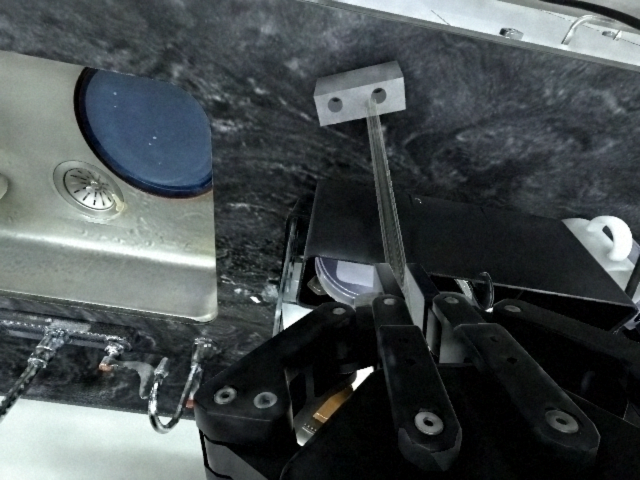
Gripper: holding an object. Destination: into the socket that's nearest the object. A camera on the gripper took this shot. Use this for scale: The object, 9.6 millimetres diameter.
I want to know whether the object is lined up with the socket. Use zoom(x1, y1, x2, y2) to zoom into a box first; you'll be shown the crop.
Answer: zoom(320, 40, 420, 140)
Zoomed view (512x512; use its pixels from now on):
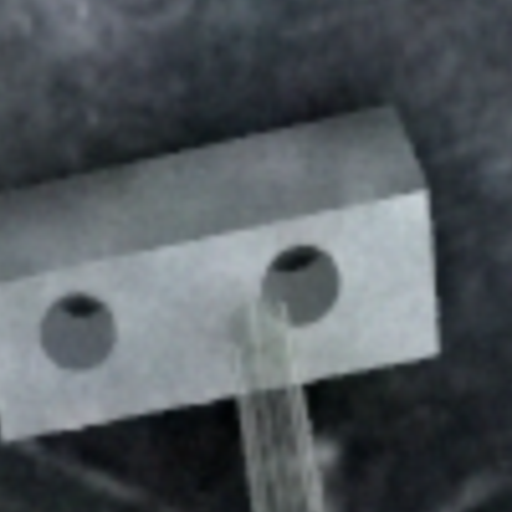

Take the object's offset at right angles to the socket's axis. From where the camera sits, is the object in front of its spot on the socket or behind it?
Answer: behind

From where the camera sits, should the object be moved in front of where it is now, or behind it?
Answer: in front

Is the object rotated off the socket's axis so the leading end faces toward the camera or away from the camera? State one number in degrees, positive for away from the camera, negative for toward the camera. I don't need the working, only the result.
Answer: -7
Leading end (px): (258, 323)
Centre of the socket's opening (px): (300, 286)
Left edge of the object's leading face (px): (228, 330)
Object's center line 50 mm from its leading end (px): (285, 494)
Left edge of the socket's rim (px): (261, 296)
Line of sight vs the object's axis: 27°
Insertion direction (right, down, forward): [0.06, -0.65, 0.76]
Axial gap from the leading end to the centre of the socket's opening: 3.5 mm
